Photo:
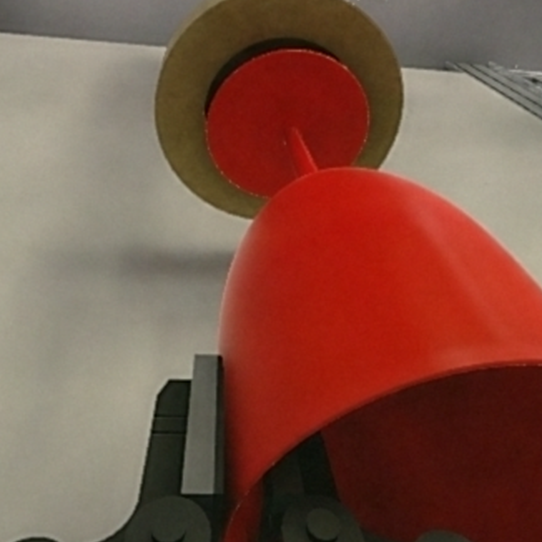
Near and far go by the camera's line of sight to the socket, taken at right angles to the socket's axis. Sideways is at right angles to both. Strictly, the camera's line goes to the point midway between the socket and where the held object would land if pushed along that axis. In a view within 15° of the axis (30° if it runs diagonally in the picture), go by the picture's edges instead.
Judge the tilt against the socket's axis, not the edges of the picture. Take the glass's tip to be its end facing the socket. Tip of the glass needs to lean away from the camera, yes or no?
Yes
